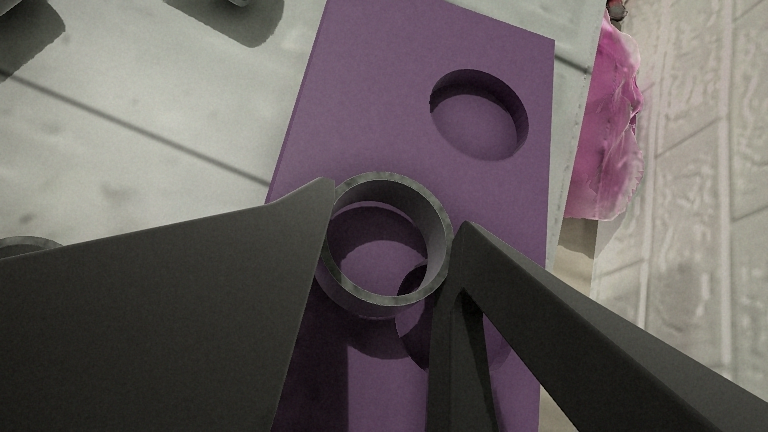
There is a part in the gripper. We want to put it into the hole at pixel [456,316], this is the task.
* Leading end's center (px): x=374, y=252
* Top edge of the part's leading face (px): x=375, y=193
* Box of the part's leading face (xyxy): [309, 193, 435, 317]
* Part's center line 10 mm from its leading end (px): x=386, y=236
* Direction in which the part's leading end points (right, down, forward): [-0.25, 0.37, 0.89]
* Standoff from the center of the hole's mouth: 3.0 mm
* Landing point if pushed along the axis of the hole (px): x=371, y=257
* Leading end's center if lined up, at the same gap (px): x=462, y=313

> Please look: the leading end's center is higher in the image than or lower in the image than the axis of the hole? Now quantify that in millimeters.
11.8 mm higher

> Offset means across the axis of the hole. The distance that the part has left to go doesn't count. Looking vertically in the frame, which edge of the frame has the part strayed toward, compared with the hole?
The top edge

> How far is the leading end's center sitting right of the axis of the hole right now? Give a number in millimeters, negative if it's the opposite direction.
-19.2

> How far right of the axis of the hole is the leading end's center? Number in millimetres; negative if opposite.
-19.2

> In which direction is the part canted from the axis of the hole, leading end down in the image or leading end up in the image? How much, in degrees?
0°
